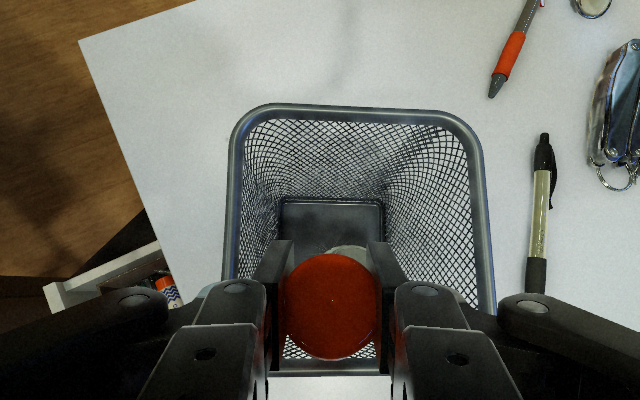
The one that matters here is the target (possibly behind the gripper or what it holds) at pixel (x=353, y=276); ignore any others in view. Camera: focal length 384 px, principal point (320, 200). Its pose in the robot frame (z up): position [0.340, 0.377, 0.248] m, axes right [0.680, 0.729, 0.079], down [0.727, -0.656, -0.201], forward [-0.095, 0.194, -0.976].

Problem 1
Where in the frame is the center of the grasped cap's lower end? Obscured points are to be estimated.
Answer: (330, 314)

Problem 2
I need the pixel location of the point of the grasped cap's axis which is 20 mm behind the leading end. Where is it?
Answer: (330, 305)

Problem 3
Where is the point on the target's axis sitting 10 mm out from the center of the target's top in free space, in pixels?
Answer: (357, 276)

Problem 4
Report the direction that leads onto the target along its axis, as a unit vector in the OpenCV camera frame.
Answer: [-0.08, 0.20, 0.98]

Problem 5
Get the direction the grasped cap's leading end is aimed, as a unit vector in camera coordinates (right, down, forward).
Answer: [0.02, 0.39, 0.92]

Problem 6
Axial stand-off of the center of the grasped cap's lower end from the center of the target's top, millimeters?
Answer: Unclear from nearly end-on: roughly 14 to 30 mm. A side view would help.

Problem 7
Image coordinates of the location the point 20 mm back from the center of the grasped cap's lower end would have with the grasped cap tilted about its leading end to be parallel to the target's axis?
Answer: (338, 321)

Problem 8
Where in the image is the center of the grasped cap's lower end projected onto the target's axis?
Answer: (363, 276)

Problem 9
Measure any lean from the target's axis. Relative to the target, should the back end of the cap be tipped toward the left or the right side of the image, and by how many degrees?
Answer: Toward the right side, 5 degrees

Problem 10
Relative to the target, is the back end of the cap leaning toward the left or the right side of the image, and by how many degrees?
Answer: Toward the left side, 5 degrees

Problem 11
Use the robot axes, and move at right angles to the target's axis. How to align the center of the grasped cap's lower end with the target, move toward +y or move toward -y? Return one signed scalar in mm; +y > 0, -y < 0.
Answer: 15.9

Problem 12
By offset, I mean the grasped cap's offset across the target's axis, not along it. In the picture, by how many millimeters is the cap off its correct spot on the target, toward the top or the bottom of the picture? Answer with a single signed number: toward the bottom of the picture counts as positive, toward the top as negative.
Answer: +11.7 mm

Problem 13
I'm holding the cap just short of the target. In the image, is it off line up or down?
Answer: down

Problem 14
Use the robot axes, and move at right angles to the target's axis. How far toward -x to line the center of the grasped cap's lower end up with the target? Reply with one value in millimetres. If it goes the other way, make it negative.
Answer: 1.1

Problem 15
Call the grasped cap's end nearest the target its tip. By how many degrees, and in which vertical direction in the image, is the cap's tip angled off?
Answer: 12° down

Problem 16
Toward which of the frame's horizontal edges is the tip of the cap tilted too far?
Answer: Toward the bottom edge

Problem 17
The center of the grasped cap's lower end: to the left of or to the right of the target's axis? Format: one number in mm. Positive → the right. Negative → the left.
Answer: -10.8

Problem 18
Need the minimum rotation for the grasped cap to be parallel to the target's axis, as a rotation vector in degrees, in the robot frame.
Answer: [4, 12, 0]

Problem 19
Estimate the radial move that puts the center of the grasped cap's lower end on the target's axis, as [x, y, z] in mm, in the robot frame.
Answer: [-1.1, 15.9, 0.0]

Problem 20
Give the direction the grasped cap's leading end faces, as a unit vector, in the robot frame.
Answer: [0.21, -0.07, -0.98]
